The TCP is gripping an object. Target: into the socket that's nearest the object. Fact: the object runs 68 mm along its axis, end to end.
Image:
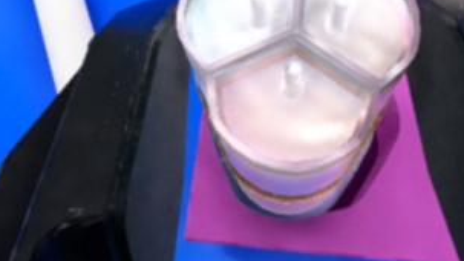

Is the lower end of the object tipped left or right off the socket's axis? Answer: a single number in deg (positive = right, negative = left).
-1

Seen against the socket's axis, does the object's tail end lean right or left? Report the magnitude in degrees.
1 degree right

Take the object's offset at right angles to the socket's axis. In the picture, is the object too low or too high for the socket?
It's too low in the picture.

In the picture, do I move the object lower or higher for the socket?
Move it higher in the picture.

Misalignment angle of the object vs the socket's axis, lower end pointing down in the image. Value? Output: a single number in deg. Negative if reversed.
+1

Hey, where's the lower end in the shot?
(290, 128)

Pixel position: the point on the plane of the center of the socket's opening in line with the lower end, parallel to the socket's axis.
(290, 129)

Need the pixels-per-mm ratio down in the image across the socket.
4.3

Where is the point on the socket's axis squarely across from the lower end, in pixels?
(317, 119)

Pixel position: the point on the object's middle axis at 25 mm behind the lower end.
(292, 101)

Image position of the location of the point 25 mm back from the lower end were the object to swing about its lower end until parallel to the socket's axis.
(290, 104)

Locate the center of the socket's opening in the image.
(317, 120)
